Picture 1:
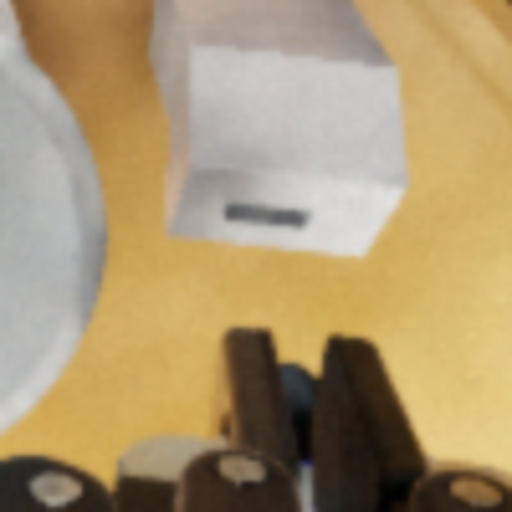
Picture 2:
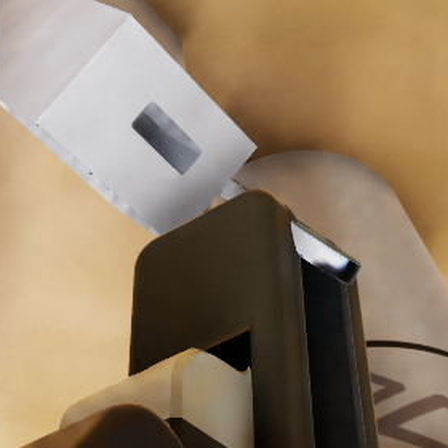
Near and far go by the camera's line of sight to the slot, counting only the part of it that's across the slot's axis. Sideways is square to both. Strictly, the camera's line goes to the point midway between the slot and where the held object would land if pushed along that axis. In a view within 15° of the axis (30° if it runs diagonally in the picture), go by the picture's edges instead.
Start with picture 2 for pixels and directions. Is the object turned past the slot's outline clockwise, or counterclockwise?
counterclockwise
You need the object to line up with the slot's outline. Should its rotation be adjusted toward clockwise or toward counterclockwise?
It should be adjusted toward clockwise.
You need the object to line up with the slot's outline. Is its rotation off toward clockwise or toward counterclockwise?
It's off toward counterclockwise.
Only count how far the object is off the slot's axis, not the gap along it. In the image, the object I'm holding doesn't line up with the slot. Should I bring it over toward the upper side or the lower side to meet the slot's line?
upper
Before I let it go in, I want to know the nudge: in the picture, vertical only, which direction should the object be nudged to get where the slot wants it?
Up
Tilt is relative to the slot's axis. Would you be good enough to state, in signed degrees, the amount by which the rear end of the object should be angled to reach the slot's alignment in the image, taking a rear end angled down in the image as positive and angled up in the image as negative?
-4°
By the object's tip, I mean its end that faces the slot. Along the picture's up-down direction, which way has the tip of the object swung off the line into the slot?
Upward
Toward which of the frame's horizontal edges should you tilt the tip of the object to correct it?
Toward the bottom edge
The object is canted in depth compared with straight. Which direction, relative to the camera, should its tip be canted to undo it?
Away from the camera
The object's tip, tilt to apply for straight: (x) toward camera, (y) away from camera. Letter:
y
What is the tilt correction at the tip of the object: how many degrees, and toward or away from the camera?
4° away from the camera
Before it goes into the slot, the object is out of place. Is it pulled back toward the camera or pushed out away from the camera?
Pulled back
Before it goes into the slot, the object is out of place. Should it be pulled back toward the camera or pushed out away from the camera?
Pushed out
